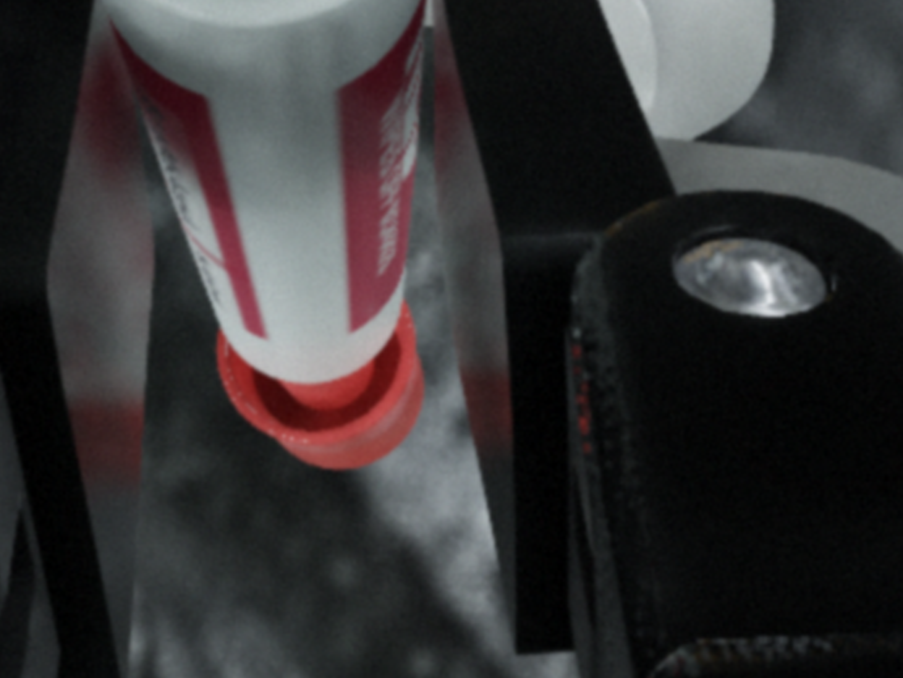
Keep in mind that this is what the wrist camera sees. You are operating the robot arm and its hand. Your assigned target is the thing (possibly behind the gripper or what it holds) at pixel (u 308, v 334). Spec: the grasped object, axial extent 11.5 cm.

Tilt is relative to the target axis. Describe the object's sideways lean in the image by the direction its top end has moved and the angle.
Right, 6°
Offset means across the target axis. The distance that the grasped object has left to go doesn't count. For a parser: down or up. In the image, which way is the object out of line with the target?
up
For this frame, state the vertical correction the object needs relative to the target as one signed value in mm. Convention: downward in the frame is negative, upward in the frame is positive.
-3 mm
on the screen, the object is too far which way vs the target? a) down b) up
b
